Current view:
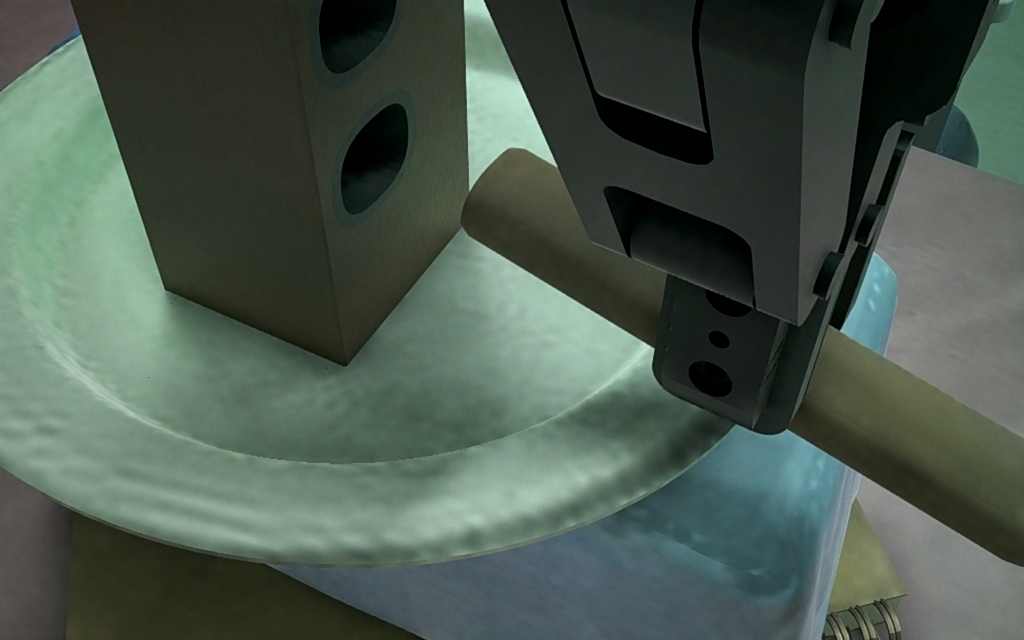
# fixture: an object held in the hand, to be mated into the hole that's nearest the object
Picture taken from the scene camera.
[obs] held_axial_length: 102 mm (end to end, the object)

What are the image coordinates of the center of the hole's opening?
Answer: (376, 159)
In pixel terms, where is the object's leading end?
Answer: (487, 186)
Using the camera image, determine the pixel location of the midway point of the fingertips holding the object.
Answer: (760, 318)
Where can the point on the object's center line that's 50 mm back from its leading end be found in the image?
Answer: (750, 342)
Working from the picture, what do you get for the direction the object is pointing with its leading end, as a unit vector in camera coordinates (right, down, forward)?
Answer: [-0.83, -0.52, 0.20]
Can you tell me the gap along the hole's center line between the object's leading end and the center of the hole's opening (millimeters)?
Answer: 22.1 mm
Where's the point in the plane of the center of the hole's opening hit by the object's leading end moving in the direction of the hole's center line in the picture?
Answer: (376, 147)
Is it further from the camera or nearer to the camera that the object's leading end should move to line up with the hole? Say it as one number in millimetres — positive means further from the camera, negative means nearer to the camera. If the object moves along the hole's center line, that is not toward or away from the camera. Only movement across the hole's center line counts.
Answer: 1.3
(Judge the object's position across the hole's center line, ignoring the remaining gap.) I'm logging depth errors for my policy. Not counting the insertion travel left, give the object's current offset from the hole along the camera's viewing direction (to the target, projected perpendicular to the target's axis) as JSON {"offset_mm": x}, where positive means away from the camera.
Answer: {"offset_mm": -1.3}
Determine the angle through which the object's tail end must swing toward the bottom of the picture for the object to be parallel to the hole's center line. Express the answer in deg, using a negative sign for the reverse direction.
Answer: -10.9
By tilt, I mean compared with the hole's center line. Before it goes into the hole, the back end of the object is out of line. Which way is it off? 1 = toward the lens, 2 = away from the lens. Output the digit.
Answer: 2
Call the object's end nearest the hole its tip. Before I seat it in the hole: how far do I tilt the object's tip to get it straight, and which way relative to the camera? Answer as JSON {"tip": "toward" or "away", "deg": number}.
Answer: {"tip": "away", "deg": 5.5}
